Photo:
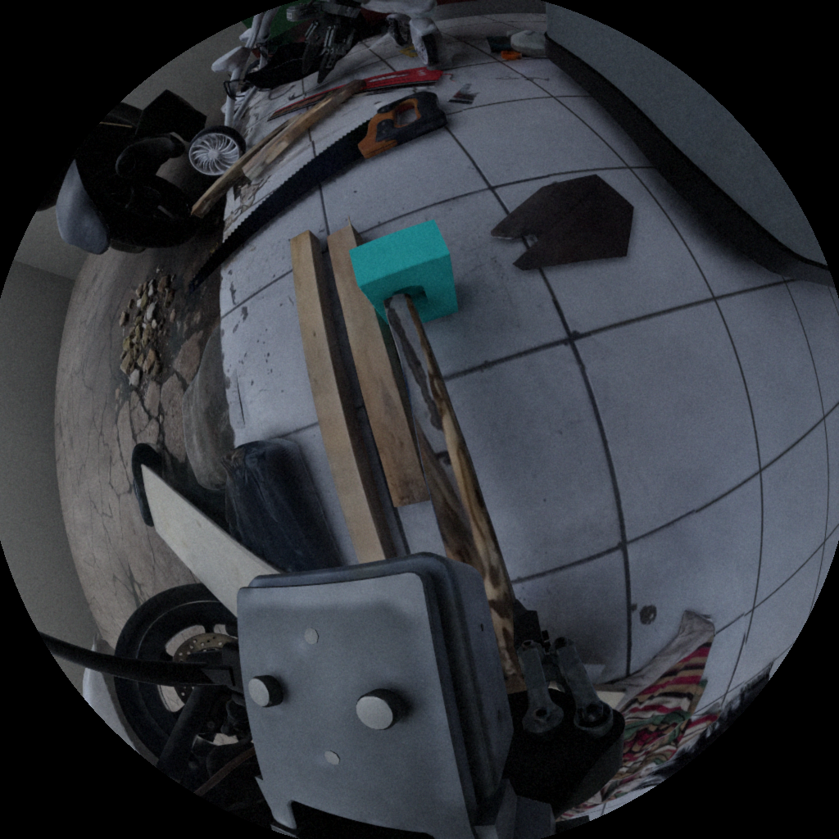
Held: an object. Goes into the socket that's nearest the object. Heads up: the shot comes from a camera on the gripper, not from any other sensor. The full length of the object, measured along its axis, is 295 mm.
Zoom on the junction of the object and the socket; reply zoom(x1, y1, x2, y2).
zoom(270, 230, 500, 460)
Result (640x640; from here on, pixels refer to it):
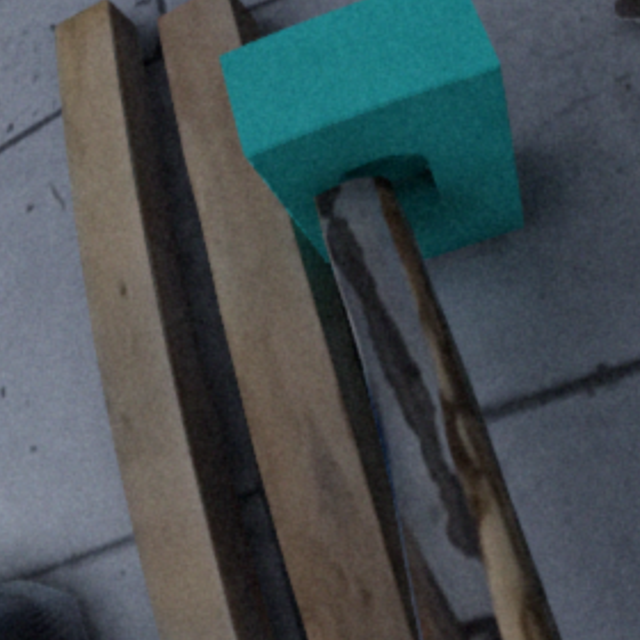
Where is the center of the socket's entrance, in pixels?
(391, 190)
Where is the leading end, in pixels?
(364, 215)
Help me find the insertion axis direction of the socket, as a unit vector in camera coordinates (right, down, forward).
[-0.28, -0.95, 0.12]
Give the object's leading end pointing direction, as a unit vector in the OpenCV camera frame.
[-0.27, -0.91, 0.31]
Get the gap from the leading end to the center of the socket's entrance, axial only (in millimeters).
4.9
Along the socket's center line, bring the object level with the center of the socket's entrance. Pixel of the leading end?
(359, 201)
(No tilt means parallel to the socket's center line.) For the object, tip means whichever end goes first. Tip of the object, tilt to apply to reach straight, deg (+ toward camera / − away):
11°
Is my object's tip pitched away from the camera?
Yes.
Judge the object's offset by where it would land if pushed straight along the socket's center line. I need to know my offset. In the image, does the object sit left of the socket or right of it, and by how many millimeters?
Left of it, 9.4 mm
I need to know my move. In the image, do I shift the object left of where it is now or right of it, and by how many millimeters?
Right of it, 9.4 mm
